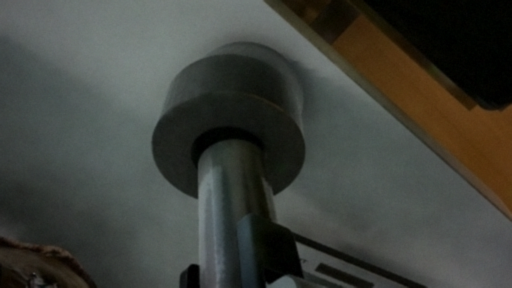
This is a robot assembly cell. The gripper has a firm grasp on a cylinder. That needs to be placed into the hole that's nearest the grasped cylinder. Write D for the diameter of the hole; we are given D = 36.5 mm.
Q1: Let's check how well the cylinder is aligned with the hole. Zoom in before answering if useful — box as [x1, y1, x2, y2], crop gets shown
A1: [140, 90, 320, 270]
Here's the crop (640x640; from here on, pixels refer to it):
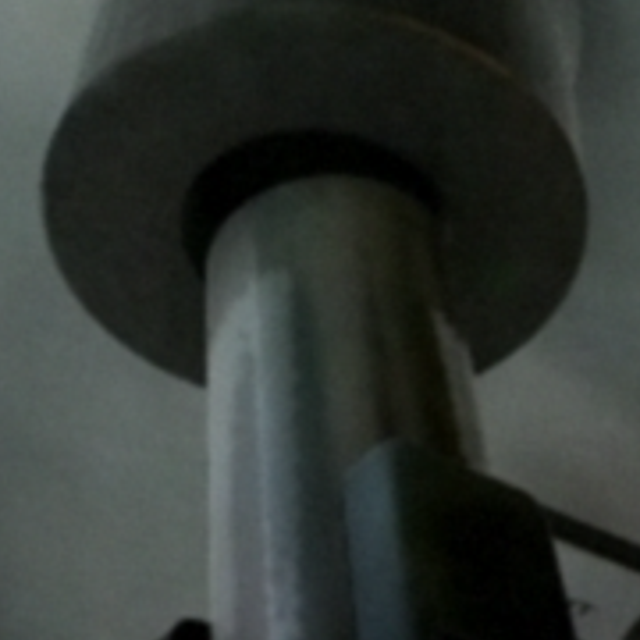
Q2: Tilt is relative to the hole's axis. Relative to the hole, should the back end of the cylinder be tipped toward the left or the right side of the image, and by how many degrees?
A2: Toward the left side, 7 degrees
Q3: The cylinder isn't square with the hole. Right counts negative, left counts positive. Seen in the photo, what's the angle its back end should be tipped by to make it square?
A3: 7°
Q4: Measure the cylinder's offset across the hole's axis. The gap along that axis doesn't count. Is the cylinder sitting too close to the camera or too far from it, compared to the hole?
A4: Too far
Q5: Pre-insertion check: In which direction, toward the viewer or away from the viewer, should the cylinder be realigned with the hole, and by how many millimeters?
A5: Toward the viewer, 1.3 mm
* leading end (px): [328, 263]
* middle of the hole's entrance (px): [315, 235]
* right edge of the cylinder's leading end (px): [446, 262]
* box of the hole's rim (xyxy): [179, 130, 449, 328]
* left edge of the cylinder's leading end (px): [206, 265]
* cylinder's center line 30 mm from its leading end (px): [347, 441]
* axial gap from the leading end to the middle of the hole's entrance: 3.9 mm
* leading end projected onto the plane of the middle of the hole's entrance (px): [329, 243]
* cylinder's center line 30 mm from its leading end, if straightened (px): [315, 441]
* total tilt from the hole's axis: 7 deg
